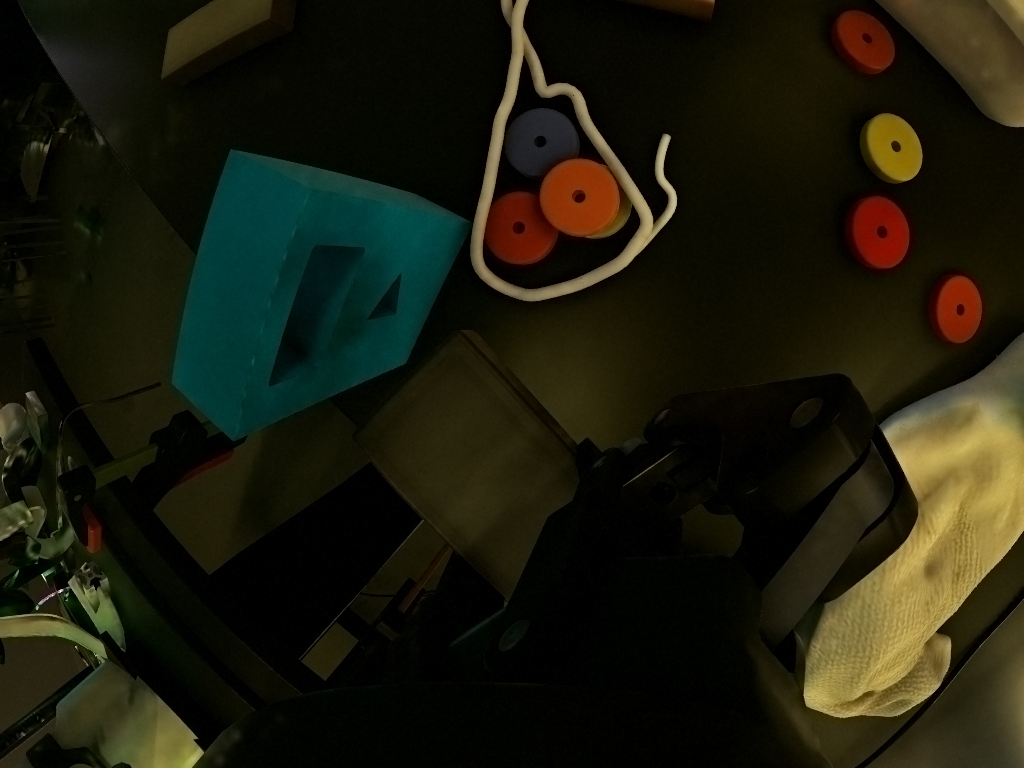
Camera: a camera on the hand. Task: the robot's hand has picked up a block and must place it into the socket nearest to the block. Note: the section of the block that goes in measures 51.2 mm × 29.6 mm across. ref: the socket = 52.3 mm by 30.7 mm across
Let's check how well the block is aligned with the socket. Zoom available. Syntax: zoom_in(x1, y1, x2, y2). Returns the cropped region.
zoom_in(190, 110, 690, 610)
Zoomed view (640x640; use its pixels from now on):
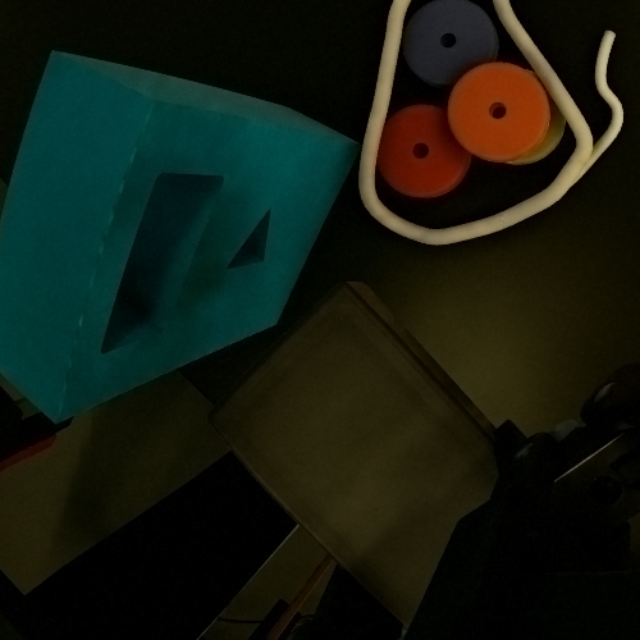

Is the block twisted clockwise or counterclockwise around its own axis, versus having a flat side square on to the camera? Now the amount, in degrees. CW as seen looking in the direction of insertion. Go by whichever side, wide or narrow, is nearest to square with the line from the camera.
Counterclockwise, 16 degrees

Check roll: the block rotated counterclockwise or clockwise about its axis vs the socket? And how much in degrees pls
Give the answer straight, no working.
Clockwise, 13 degrees

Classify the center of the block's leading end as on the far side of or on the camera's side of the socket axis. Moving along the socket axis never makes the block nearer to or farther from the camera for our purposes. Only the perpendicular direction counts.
Far side

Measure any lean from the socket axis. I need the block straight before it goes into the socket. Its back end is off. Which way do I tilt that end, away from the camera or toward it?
Toward the camera.
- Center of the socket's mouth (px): [161, 262]
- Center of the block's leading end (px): [283, 343]
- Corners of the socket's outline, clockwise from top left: [158, 172], [226, 174], [166, 330], [99, 354]
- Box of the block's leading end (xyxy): [199, 277, 362, 414]
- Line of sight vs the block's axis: 83 degrees
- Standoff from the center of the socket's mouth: 40.1 mm
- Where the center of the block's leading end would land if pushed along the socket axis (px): [171, 269]
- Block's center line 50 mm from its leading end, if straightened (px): [447, 446]
